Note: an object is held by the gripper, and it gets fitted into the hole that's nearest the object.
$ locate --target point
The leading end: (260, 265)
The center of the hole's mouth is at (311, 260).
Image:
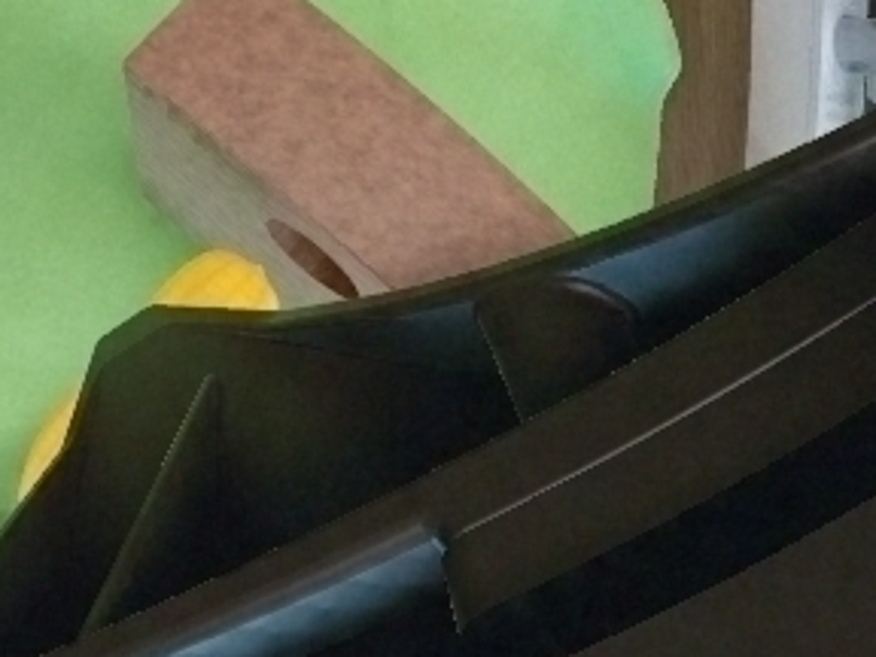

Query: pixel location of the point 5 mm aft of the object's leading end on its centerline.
(239, 287)
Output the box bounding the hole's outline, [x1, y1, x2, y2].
[265, 218, 359, 300]
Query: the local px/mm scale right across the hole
5.7
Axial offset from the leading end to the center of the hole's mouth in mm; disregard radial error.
9.0 mm
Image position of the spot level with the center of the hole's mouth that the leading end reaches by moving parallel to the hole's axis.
(295, 224)
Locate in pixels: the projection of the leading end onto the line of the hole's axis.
(279, 298)
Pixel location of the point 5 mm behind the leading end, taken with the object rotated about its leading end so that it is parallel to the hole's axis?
(240, 288)
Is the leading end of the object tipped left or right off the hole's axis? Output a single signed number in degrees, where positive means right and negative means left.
3
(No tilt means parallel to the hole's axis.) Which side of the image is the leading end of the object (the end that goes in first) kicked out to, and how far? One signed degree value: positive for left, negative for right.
-3°
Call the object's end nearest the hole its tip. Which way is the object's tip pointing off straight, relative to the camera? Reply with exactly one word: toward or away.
toward
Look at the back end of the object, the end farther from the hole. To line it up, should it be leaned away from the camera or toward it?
Toward it
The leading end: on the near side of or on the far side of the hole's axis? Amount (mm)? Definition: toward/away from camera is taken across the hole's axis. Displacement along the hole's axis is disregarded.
Hard to tell from this view: somewhere between 19.0 mm to the near side and 9.0 mm to the near side. A closer look or another angle would help.
